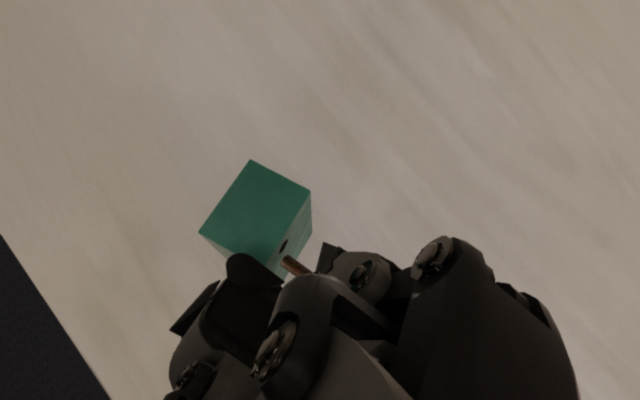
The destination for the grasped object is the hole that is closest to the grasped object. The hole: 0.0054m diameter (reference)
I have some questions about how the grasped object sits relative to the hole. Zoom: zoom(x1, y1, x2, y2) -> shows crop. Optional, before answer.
zoom(220, 210, 320, 310)
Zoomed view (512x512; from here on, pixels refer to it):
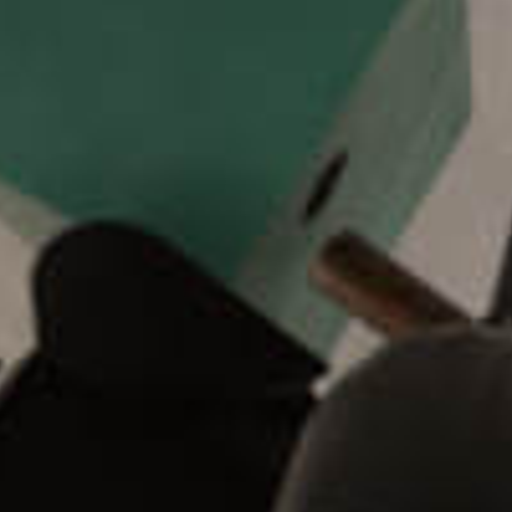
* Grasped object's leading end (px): (326, 253)
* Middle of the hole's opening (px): (324, 186)
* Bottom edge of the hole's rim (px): (306, 219)
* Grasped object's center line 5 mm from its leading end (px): (380, 292)
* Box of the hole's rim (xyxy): [305, 154, 344, 219]
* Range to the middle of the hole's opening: 13.8 cm
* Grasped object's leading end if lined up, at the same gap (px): (356, 204)
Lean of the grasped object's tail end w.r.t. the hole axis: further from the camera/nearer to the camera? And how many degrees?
4° nearer
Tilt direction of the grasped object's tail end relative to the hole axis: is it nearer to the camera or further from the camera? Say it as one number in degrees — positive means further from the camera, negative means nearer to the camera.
-4
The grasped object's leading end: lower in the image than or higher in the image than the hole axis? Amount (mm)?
4.1 mm lower
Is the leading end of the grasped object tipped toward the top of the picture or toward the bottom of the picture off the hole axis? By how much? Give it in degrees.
6° up
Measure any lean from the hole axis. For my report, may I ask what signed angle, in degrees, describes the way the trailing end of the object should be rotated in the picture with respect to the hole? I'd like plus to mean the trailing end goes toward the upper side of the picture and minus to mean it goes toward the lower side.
+6°
